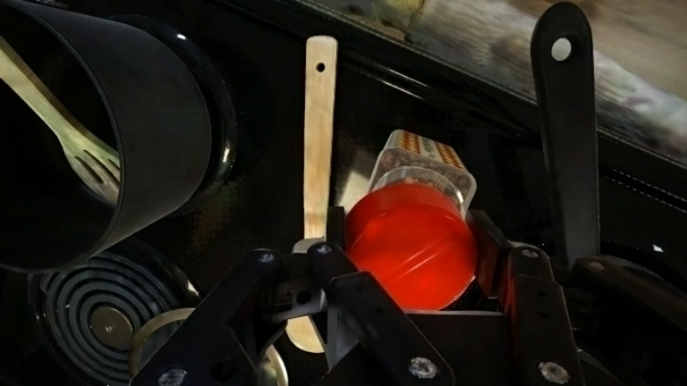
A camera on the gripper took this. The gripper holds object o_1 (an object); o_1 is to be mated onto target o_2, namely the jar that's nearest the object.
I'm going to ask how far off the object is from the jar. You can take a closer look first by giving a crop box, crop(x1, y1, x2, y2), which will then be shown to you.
crop(270, 120, 490, 340)
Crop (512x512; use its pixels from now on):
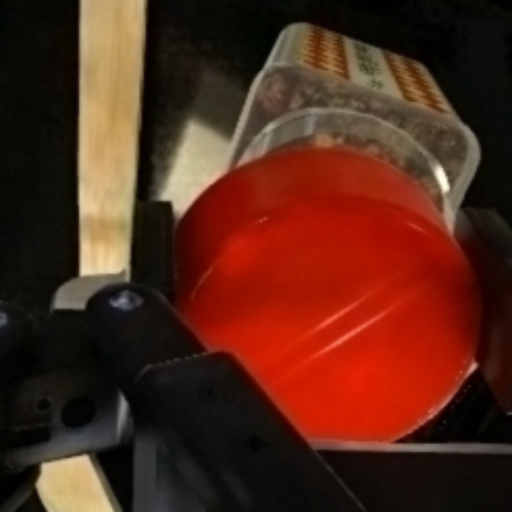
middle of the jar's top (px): [333, 249]
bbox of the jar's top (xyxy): [214, 133, 458, 357]
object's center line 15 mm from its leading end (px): [319, 320]
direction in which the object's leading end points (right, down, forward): [-0.02, -0.40, 0.92]
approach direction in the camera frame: [0.17, -0.27, 0.95]
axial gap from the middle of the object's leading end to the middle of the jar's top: 13.9 mm
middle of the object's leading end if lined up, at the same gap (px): [334, 274]
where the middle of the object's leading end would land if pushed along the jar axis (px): [307, 253]
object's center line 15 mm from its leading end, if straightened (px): [304, 310]

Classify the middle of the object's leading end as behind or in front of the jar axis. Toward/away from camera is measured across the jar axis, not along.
behind

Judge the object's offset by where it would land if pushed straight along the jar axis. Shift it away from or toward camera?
Toward

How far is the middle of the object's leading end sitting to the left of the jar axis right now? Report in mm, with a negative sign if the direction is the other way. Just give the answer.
+5.4

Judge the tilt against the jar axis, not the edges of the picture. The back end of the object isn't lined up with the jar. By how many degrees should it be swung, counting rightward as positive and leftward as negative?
-10°

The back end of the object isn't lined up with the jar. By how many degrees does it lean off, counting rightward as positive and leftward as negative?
+10°

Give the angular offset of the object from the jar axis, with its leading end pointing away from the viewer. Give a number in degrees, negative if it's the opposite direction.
-8
